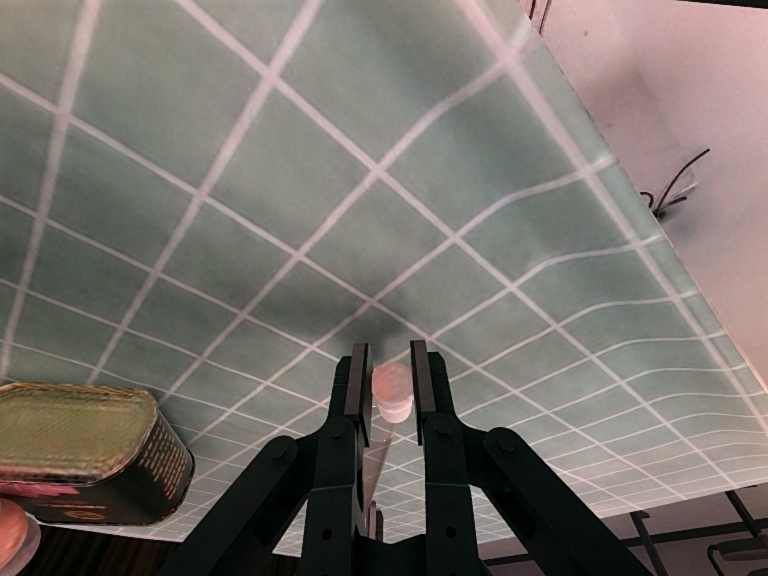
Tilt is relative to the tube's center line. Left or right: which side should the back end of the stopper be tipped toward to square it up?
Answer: Right

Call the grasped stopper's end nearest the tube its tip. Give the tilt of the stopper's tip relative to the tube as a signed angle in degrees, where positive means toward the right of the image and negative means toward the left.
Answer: +10°

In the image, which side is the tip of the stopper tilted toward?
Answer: Right

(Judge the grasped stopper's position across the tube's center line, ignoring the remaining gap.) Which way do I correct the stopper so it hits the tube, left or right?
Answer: left

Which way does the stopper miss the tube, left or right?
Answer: right

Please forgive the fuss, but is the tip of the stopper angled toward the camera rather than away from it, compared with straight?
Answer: No

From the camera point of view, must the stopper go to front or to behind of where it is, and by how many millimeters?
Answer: To front, 3.9 mm

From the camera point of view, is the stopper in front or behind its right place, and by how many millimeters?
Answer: Behind, 3.9 mm
